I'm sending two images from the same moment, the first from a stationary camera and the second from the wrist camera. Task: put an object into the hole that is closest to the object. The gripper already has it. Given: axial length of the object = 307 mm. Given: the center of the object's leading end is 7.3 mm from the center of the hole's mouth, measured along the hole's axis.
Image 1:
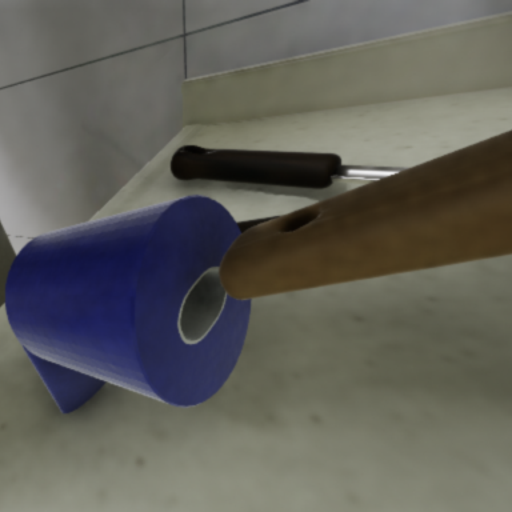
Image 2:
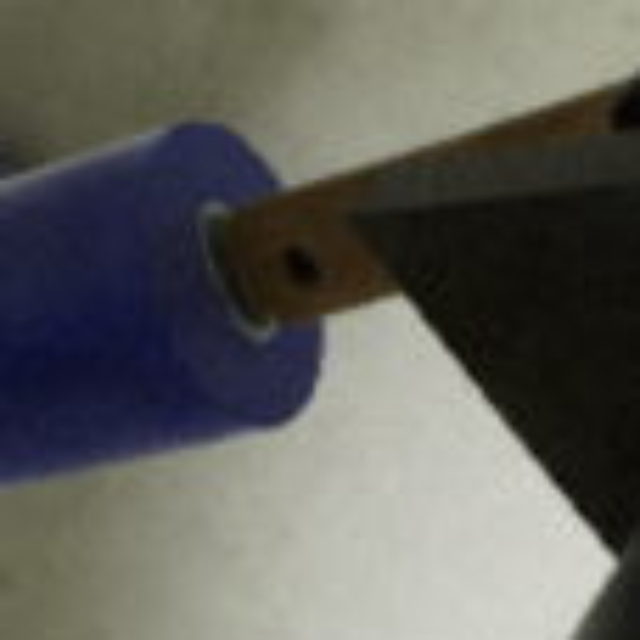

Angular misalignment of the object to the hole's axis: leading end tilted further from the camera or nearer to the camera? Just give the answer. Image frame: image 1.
further

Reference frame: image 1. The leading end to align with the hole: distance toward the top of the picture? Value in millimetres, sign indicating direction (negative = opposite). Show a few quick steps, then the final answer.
Leading end at (230, 266), hole at (204, 304)
Gap along the axis ≈ 7.3 mm
Pushed straight in, it lands at (200, 268)
Its miss has a component of 36.2 px toward the top of the picture
Scale that way ≈ 4.13 px/mm
Offset = 36.2 / 4.13 = 8.8 mm
So: -8.8

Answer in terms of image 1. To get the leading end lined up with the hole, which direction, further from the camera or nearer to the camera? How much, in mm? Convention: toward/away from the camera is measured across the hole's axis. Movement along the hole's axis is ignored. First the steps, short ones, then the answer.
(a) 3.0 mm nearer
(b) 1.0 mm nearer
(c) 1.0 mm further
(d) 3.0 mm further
Image 1: leading end at (230, 266), hole at (204, 304)
Image 2: leading end at (248, 271), hole at (239, 272)
Let g be the gap along the axis, d the offset away from image 1's camera, and s the offset downward in image 1
s ≈ -8.8 mm
In image 1 it looks 4.6 mm out along the axis: 0.86 g + 0.5 d + 0.03 s = 4.6
In image 2 it looks 0.3 mm across the axis (down is positive): -0.96 d + 0.29 s = 0.3
Solving: g = 7.4 mm, d = -3.0 mm
So: d
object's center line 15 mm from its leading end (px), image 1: (309, 245)
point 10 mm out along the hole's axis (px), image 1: (246, 306)
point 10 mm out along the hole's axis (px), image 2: (290, 257)
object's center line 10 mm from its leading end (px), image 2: (294, 257)
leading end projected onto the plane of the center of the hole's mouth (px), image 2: (210, 282)
